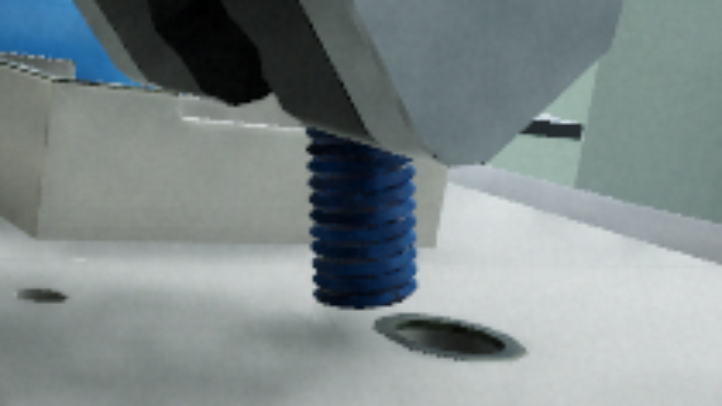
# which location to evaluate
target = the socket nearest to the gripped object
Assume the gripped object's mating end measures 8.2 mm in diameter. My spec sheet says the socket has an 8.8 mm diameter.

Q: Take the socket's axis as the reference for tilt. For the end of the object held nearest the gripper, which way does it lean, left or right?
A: left

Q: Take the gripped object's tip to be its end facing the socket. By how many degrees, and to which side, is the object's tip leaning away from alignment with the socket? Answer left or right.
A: 10 degrees, right

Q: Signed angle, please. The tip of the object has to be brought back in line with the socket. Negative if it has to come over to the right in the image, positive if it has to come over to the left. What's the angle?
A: 10°

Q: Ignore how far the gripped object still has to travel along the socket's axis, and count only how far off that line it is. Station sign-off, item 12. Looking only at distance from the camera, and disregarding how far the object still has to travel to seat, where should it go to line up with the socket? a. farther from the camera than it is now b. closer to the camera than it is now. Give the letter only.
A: a

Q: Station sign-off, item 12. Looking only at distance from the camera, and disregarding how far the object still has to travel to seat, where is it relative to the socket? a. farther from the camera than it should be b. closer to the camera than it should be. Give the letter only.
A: b

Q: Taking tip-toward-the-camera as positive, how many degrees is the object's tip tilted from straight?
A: -8 degrees

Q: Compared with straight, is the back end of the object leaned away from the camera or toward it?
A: Toward the camera

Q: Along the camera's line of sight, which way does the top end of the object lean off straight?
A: Toward the camera

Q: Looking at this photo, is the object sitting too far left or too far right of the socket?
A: It's sitting too far left.

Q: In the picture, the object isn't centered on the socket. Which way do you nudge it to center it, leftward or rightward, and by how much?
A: Rightward, 7.1 mm

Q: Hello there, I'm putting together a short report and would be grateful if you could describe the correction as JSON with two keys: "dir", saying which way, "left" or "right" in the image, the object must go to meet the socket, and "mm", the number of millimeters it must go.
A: {"dir": "right", "mm": 7.1}
